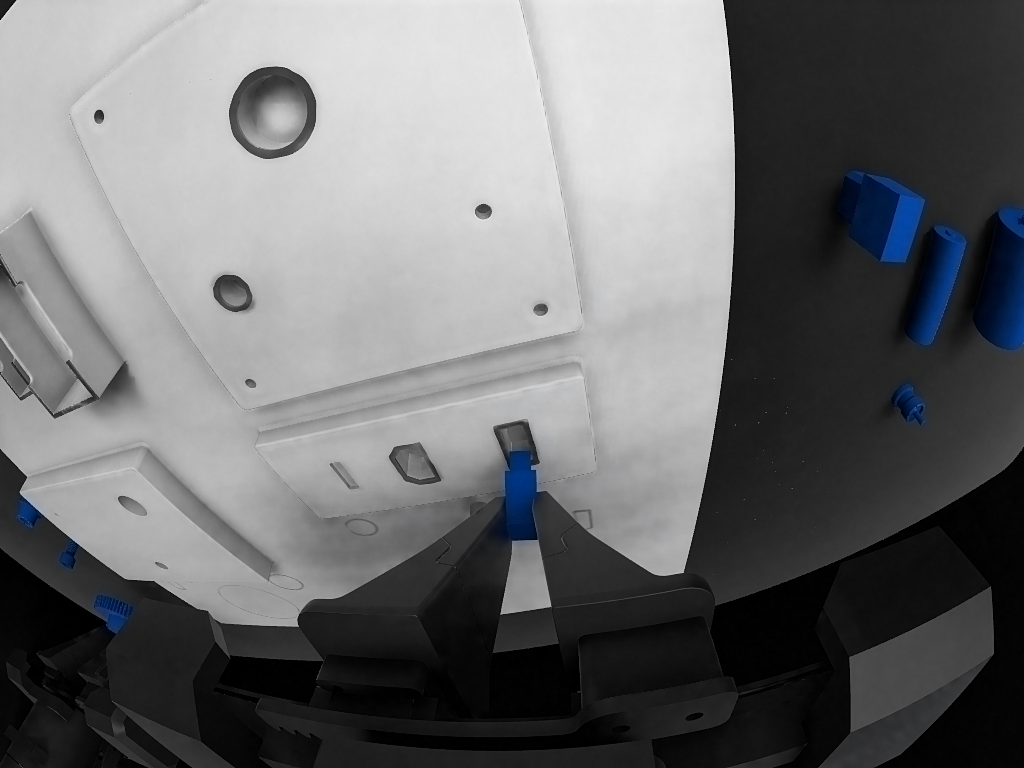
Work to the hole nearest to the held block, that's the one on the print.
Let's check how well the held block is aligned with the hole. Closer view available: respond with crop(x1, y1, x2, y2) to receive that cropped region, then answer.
crop(470, 390, 620, 540)
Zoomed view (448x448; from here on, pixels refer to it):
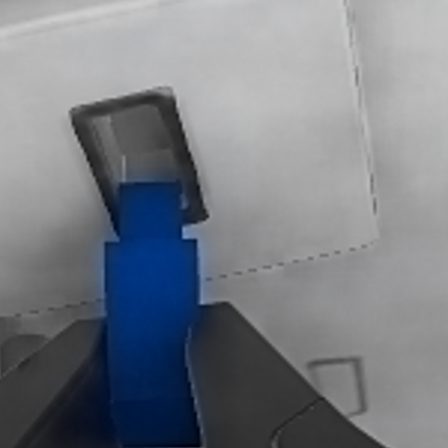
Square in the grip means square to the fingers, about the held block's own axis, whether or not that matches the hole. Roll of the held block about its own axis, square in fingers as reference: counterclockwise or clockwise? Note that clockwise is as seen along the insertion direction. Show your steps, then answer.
Across its leading end, its midline runs from [122, 236] to [181, 234]
Square in the fingers, that would run from [123, 239] to [181, 232]
So it's rolled about 8° clockwise
Answer: Clockwise
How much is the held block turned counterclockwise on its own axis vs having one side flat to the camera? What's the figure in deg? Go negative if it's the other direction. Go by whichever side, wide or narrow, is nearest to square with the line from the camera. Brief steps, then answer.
Across its leading end, its midline runs from [122, 236] to [181, 234]
Square to the camera, that would run from [122, 236] to [181, 235]
So it's rolled about 1° counterclockwise
Answer: 1
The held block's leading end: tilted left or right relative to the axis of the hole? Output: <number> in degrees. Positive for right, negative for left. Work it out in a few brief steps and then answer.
Leading end at [152, 235]
20 mm back along its center line: [155, 377]
If it were straight, that would be at [168, 382]
The difference has a component of 12.7 px left
At about 9.4 px/mm, that's 12.7 / 9.4 = 1.4 mm
Its rear end leans asin(1.4 / 20) = 4° that way, so its leading end points right
Answer: 4
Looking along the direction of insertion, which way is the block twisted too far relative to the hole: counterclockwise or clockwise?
clockwise
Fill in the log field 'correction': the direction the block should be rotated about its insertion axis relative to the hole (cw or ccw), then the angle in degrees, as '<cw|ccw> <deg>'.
ccw 10
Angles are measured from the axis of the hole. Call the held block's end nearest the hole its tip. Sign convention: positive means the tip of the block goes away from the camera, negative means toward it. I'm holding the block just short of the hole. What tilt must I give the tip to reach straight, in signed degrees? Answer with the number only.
-4
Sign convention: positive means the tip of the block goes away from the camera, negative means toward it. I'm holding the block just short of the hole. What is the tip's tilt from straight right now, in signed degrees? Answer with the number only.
4
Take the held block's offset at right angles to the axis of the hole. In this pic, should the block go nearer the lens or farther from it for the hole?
Nearer
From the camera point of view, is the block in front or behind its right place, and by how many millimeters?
Behind, 9.6 mm
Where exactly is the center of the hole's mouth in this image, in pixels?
[142, 167]
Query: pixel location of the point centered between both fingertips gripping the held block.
[168, 334]
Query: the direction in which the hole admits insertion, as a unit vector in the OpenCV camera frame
[-0.08, -0.67, 0.74]
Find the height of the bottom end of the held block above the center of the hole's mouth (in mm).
2.4 mm
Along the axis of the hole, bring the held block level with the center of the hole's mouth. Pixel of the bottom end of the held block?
[150, 219]
